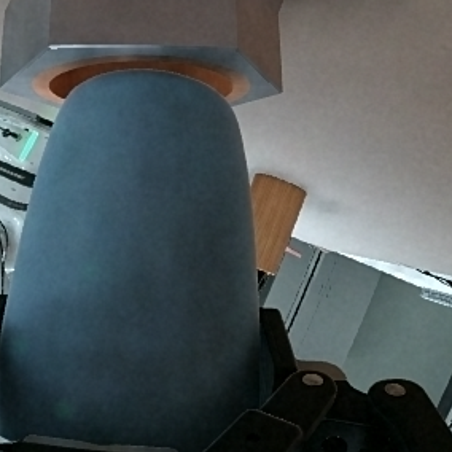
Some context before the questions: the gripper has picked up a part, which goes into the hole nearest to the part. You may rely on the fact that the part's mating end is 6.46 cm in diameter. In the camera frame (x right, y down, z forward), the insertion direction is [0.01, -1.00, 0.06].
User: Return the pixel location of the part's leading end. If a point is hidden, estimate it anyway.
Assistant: (150, 101)

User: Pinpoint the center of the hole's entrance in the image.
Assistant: (141, 89)

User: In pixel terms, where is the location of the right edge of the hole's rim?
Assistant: (232, 91)

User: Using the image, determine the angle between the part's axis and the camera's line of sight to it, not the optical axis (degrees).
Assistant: 63.8 degrees

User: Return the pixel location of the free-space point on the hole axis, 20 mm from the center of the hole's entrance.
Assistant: (140, 144)

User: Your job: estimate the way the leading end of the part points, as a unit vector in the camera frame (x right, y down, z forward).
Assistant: [0.08, -0.96, 0.27]

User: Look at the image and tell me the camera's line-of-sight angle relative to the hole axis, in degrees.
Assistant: 75.0 degrees

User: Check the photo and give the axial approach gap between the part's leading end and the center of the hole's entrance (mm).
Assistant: 7.4 mm

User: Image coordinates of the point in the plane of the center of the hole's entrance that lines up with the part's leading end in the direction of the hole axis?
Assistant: (150, 80)

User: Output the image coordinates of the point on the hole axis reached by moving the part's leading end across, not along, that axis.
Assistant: (140, 109)

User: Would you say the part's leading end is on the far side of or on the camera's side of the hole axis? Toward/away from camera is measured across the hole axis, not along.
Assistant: Camera's side

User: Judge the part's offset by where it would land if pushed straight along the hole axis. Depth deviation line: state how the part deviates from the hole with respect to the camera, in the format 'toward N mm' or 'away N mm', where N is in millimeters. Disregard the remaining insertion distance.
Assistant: toward 12.2 mm

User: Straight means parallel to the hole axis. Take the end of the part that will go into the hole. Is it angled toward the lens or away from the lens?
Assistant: Away from the lens

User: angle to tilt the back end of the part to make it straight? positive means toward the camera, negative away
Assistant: -12.6°

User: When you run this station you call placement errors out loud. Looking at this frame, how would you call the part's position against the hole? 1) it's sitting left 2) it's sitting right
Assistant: 2

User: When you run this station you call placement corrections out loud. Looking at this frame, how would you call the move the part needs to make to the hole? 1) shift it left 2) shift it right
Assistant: 1

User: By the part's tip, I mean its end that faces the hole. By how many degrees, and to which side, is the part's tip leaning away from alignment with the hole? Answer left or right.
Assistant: 4.1 degrees, right

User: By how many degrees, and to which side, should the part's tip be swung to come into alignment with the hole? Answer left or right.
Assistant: 4.1 degrees, left
